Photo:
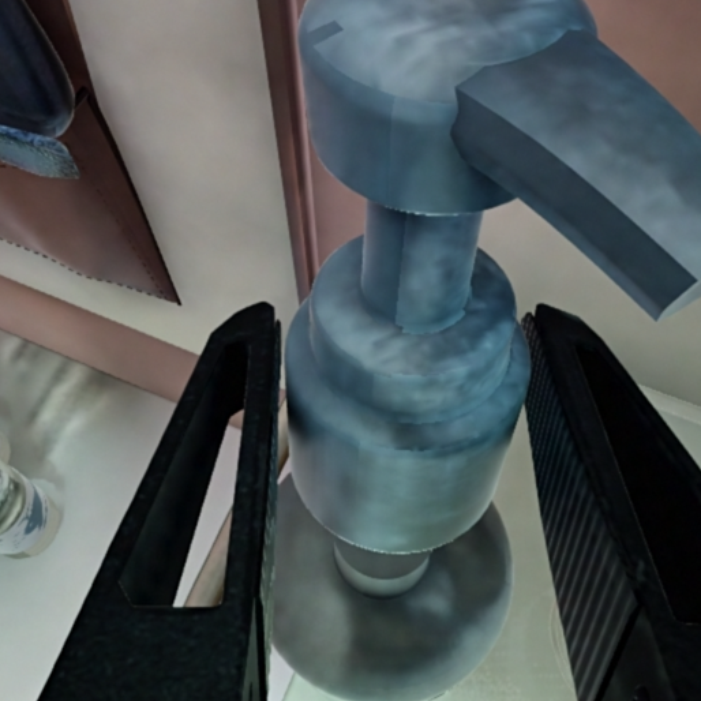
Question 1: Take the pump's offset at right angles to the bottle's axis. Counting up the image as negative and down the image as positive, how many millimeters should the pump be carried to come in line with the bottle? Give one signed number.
-7.0 mm
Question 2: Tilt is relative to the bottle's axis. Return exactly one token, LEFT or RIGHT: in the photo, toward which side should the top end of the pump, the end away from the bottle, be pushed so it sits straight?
LEFT
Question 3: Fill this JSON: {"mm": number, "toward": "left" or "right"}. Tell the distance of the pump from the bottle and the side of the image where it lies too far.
{"mm": 0.8, "toward": "left"}
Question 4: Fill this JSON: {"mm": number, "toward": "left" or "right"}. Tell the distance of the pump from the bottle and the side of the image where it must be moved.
{"mm": 0.8, "toward": "right"}
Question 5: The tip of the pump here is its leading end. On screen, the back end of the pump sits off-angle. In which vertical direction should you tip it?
Down
